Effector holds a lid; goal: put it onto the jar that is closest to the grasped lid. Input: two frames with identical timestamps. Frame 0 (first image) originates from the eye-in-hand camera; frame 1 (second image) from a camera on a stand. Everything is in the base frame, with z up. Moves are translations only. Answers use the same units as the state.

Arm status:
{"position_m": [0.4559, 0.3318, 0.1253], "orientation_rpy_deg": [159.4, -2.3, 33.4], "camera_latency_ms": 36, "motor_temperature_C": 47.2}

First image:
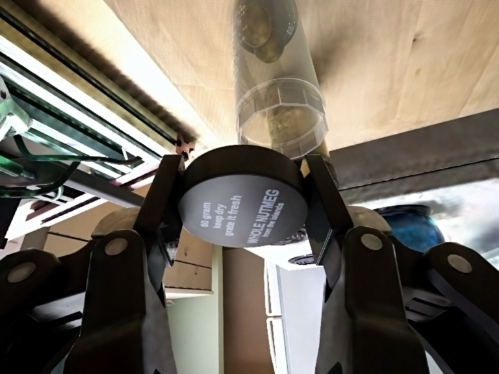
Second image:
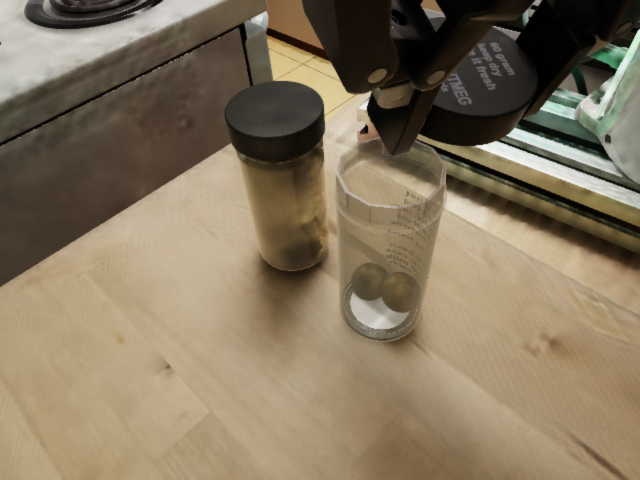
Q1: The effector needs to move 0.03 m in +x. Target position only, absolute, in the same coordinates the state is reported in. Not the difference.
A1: [0.4859, 0.3318, 0.1253]
